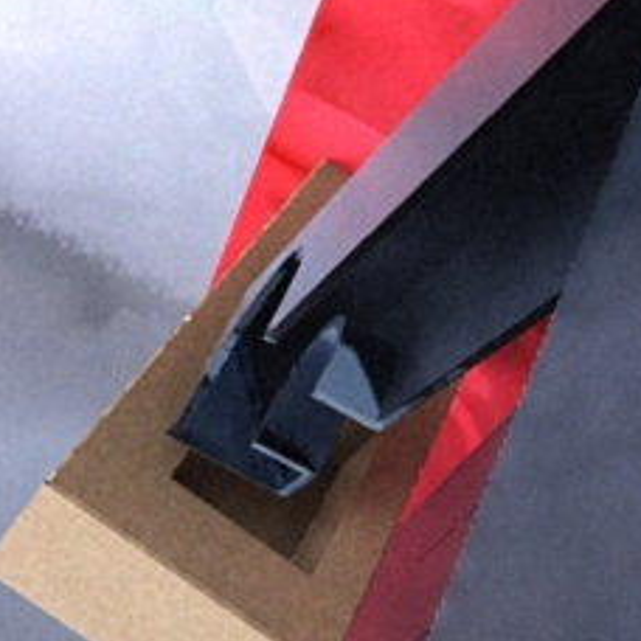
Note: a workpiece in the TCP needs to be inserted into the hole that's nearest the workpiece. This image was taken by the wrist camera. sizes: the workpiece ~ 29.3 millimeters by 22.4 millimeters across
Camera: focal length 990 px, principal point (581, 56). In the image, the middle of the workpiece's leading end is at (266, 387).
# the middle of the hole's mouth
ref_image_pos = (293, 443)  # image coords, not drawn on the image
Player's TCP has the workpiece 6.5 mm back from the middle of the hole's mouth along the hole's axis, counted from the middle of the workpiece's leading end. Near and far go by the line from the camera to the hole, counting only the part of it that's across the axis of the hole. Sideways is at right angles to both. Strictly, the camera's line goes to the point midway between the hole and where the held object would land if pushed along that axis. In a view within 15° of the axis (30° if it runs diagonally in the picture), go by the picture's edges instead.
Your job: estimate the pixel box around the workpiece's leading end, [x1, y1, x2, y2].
[163, 287, 353, 498]
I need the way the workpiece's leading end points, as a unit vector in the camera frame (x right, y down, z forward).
[-0.58, 0.55, 0.61]
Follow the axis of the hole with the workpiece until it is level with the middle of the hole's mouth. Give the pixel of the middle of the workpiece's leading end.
(249, 406)
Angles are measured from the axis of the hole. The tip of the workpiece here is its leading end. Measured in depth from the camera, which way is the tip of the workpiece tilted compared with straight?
Away from the camera
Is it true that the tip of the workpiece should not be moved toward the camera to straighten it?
No
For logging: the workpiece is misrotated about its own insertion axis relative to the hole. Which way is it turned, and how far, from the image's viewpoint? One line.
counterclockwise 8 degrees
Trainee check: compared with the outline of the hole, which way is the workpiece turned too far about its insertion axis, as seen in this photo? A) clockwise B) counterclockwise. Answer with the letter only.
B
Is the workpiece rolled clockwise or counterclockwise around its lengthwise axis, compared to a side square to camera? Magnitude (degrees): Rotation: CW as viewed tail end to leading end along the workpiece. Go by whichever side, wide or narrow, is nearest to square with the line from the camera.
counterclockwise, 21 deg
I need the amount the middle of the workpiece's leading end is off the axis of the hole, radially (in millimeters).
10.1 mm
